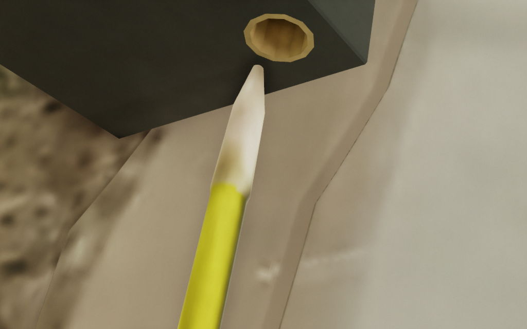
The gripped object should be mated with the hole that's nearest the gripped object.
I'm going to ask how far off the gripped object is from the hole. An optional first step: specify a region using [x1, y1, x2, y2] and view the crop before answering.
[90, 0, 360, 270]
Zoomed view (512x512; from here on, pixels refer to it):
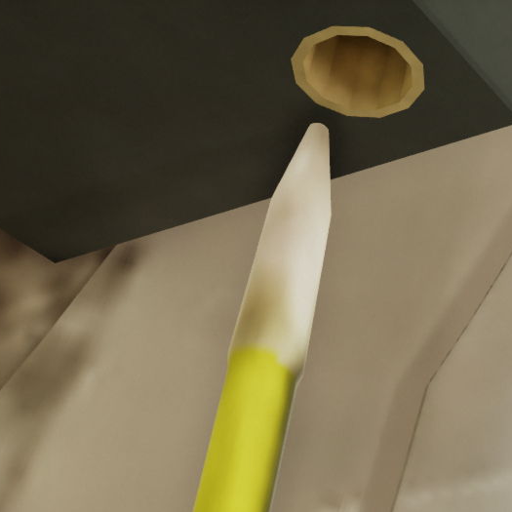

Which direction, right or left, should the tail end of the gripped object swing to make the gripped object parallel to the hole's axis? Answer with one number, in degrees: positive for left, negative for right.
0

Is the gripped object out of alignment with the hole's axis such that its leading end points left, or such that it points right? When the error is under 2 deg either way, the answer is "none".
none

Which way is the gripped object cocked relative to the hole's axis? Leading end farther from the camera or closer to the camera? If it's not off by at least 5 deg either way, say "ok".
ok

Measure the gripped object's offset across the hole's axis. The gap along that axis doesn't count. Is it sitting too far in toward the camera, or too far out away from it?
Too far out away from it

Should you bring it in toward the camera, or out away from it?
In toward the camera
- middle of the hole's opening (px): [357, 74]
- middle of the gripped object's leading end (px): [318, 129]
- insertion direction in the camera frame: [0.18, -0.88, 0.45]
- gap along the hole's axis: 0.8 mm
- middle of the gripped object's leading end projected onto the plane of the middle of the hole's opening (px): [320, 122]
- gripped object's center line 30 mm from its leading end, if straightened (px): [245, 438]
